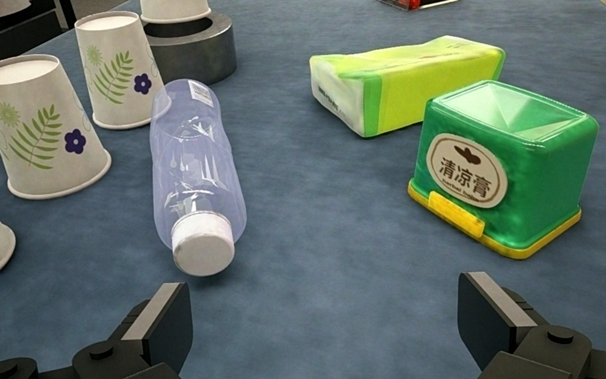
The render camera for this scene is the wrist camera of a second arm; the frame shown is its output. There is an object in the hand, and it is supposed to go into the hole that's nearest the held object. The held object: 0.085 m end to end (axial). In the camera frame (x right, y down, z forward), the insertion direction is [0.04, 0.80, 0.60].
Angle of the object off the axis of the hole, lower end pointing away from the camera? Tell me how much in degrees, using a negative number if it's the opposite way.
-4
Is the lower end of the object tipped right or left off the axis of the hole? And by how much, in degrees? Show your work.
Lower end at [175, 15]
10 mm back along its center line: [173, 6]
If it were straight, that would be at [173, 6]
The difference has a component of 0.1 px right
At about 0.97 px/mm, that's 0.1 / 0.97 = 0.1 mm
Its top leans asin(0.1 / 10) = 1° that way, so its lower end points left
Answer: 1° left
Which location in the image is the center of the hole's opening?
[176, 25]
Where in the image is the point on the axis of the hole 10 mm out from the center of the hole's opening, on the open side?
[174, 16]
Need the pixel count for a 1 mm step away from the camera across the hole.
0.3
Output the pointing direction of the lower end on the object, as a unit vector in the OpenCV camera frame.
[0.05, 0.84, 0.54]
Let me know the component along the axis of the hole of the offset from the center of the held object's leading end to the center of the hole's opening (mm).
9.4
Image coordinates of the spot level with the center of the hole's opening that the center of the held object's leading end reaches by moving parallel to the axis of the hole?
[177, 24]
